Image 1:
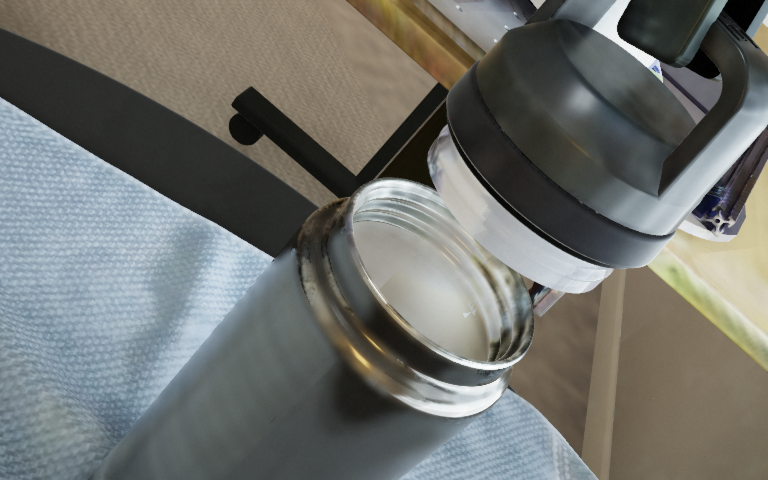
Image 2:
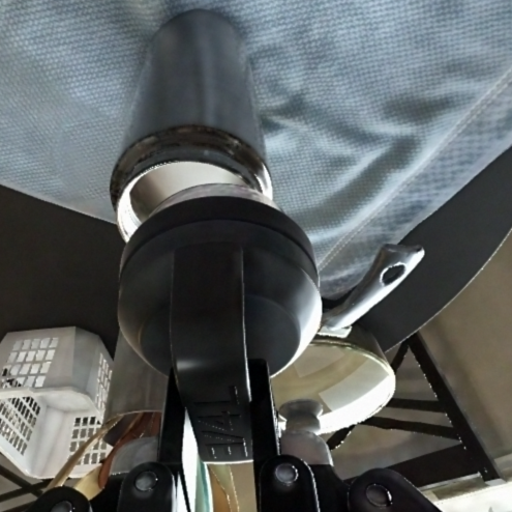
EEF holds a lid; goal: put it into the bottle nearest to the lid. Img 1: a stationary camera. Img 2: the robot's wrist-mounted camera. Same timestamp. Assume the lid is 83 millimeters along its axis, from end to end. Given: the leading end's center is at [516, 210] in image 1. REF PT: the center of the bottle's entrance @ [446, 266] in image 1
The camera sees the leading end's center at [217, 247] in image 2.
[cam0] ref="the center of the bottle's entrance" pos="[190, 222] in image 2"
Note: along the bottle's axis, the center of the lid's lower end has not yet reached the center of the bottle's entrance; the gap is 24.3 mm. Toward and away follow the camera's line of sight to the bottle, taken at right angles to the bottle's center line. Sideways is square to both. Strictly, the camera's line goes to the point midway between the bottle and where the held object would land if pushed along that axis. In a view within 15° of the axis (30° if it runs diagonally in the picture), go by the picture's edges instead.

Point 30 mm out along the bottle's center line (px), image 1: [507, 207]
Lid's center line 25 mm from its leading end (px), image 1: [567, 153]
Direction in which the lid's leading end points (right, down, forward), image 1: [-0.54, 0.67, 0.52]
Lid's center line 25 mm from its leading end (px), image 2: [218, 288]
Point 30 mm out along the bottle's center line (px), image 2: [188, 267]
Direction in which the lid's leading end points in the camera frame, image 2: [0.00, -0.60, 0.80]
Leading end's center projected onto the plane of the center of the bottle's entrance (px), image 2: [216, 212]
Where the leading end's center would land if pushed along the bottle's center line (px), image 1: [468, 256]
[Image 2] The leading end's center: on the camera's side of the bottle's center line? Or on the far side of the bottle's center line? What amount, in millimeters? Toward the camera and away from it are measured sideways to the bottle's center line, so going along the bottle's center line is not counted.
Camera's side, 6 mm
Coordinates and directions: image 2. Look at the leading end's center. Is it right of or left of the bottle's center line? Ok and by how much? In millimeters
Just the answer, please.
Right, 13 mm
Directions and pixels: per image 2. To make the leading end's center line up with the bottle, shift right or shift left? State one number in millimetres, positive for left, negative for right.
13
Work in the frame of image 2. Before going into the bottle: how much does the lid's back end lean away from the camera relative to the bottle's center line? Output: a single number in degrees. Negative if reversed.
-5
